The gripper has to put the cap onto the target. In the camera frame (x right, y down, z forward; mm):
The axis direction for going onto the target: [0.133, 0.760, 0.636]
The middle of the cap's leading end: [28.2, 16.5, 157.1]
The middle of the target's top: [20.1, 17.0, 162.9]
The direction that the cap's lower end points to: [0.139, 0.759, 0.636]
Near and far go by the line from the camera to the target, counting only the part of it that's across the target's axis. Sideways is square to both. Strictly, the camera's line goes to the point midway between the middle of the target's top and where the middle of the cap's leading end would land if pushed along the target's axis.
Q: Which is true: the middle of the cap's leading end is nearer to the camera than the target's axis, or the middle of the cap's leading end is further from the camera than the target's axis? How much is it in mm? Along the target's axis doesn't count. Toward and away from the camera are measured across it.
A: 3 mm nearer
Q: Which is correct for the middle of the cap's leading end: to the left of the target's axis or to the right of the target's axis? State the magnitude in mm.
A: 9 mm right
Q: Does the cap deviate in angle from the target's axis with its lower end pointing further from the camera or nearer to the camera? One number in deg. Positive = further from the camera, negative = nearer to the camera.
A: 0
